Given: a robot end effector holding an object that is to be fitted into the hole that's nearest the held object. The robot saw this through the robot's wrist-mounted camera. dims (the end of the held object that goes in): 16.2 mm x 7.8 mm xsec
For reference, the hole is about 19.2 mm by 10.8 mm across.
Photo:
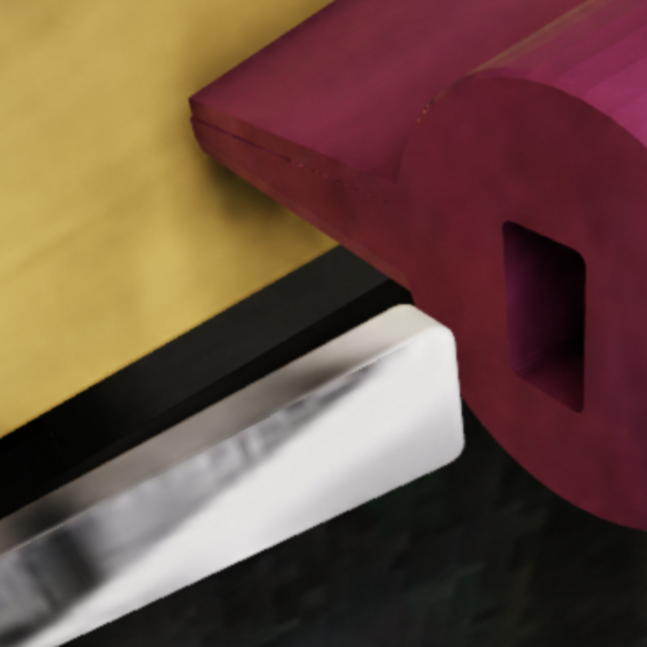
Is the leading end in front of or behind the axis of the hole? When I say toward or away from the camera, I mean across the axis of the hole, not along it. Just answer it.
In front
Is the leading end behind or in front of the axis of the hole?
In front
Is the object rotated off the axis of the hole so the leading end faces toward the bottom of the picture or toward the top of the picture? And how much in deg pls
Down, 1.2°
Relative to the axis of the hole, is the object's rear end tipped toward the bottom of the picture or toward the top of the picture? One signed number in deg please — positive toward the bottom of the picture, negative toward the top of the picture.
-1.2
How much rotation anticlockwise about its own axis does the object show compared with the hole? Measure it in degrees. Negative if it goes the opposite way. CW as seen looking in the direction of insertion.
5.2
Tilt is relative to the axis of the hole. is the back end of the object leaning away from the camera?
yes
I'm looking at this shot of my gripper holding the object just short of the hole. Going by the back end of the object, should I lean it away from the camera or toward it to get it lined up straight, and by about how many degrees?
Toward the camera, 3.5°
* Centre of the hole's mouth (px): x=543, y=319
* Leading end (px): x=445, y=372
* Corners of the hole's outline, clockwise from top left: x=501, y=216, x=586, y=254, x=583, y=417, x=509, y=370
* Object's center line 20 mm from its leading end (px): x=246, y=472
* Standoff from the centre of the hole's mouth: 10 mm
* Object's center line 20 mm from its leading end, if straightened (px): x=250, y=474
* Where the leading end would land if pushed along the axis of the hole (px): x=555, y=315
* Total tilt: 3.7°
